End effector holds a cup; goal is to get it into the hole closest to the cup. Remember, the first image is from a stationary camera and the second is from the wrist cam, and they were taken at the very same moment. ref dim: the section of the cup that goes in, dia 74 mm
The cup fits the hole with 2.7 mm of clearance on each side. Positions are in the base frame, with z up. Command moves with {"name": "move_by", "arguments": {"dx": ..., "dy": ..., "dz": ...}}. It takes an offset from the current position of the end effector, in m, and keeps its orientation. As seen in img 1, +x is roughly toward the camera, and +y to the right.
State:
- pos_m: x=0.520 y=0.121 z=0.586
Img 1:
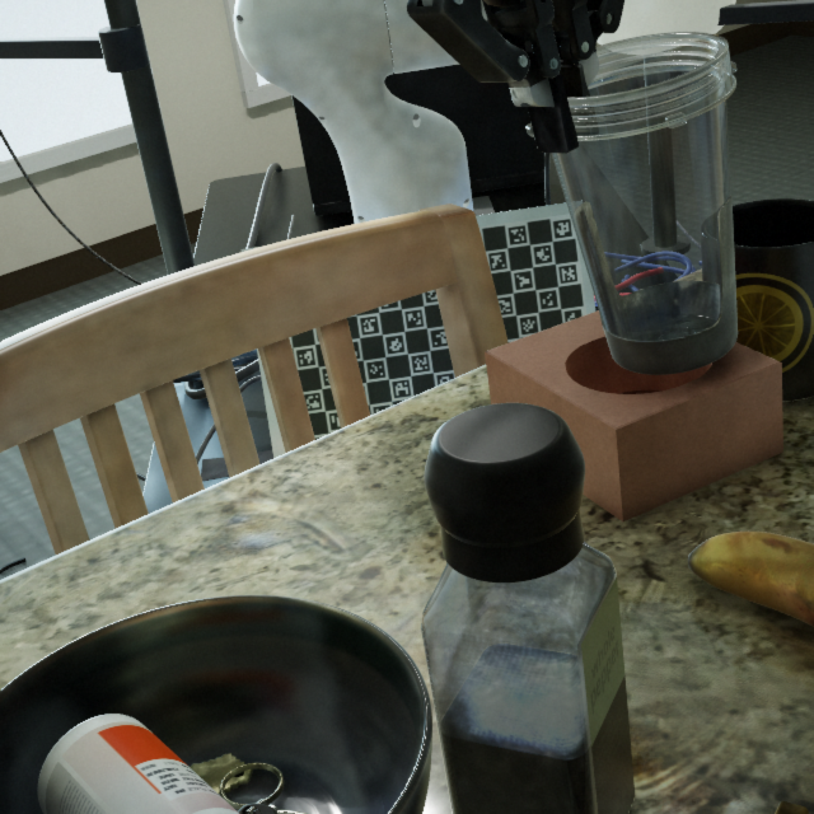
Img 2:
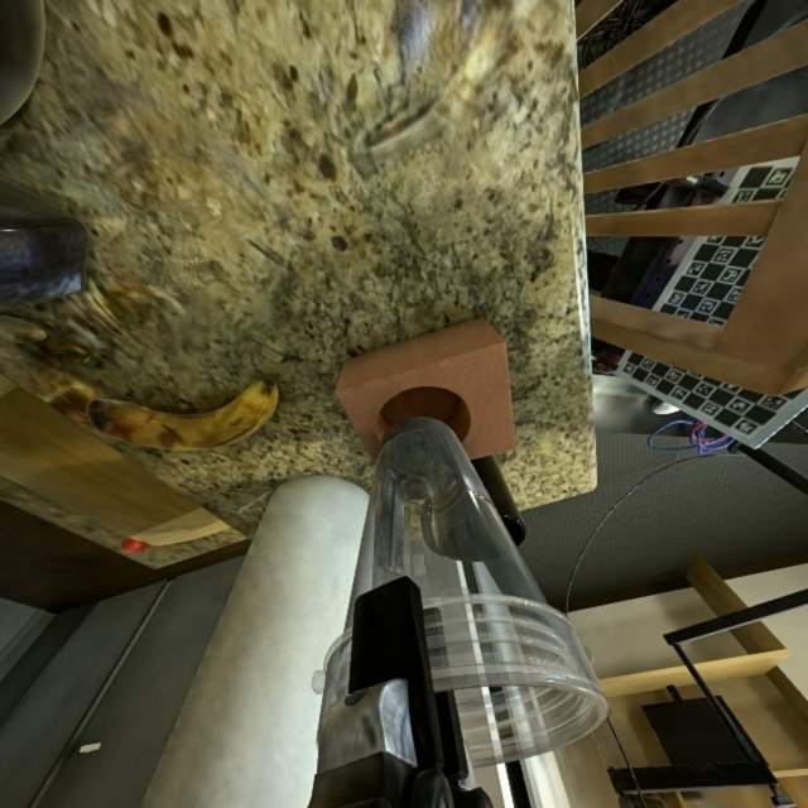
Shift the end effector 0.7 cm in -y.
{"name": "move_by", "arguments": {"dx": 0.000, "dy": -0.007, "dz": 0.000}}
